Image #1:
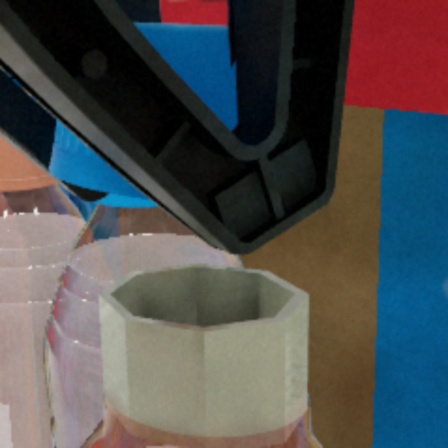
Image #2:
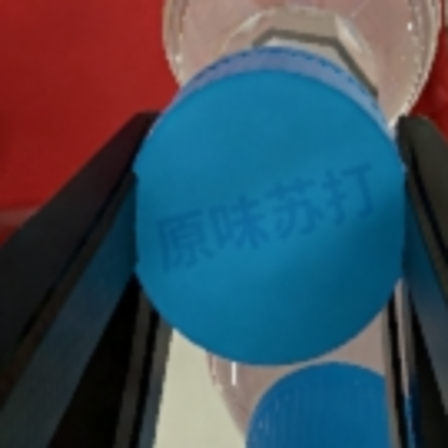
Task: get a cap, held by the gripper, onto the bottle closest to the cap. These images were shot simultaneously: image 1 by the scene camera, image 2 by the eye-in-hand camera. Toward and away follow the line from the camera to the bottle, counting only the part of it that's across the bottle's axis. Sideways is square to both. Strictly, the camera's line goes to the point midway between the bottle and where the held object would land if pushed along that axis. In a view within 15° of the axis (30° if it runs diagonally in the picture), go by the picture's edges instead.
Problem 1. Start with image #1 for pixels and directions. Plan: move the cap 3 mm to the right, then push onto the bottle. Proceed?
Not yet. Swing the cap's back end 9 degrees to the left and 4 degrees toward the viewer, pivoting on its leading end. Then make that move, and slide it straight on.
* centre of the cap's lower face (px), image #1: [171, 180]
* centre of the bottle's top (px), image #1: [198, 293]
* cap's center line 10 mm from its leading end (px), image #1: [182, 103]
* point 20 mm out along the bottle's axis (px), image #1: [195, 145]
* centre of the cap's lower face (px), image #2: [273, 171]
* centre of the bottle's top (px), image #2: [292, 112]
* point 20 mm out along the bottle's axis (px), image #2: [287, 168]
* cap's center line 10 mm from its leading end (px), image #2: [270, 192]
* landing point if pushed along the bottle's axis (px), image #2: [279, 127]
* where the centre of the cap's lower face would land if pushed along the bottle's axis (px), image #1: [175, 292]
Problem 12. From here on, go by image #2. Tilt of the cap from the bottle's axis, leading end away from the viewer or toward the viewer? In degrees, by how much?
10 degrees away
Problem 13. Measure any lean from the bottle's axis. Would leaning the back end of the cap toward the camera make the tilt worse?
Yes
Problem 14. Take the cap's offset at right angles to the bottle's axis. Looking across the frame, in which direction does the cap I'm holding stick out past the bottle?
To the left.
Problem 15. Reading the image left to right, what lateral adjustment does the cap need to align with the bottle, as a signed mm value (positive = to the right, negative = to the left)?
+2 mm
